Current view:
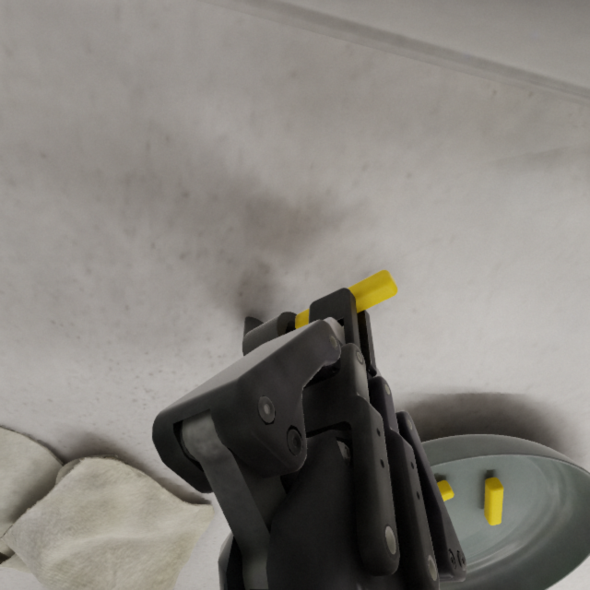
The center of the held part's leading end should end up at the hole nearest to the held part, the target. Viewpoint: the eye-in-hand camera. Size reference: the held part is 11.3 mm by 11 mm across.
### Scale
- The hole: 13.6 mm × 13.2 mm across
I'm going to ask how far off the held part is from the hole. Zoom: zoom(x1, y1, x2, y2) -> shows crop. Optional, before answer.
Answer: zoom(250, 270, 370, 390)
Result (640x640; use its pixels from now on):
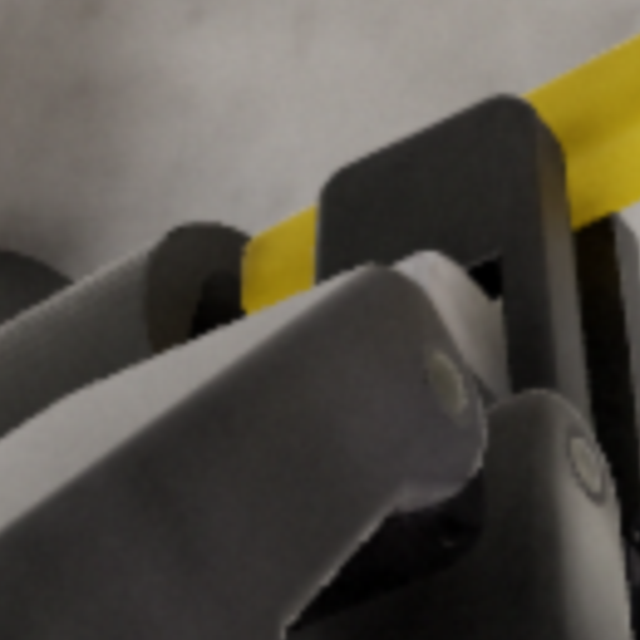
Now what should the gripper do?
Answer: Swing the held part's rear end 14.1 degrees closer to the camera, pivoting on its leading end. Shift the held part 2.6 mm down in the image and 2.5 mm closer to the camera. Then guide it straight in.
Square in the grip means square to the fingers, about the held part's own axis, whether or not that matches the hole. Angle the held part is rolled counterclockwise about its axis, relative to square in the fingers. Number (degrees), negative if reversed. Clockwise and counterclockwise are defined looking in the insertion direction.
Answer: -3.2
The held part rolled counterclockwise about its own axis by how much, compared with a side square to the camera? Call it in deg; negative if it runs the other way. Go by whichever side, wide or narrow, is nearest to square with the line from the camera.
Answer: 35.0
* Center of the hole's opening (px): [244, 347]
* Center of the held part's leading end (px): [262, 308]
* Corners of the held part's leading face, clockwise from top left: [234, 239], [293, 306], [291, 379], [229, 310]
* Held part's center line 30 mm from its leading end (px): [536, 169]
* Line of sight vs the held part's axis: 66.9 degrees
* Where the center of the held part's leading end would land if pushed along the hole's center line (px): [247, 316]
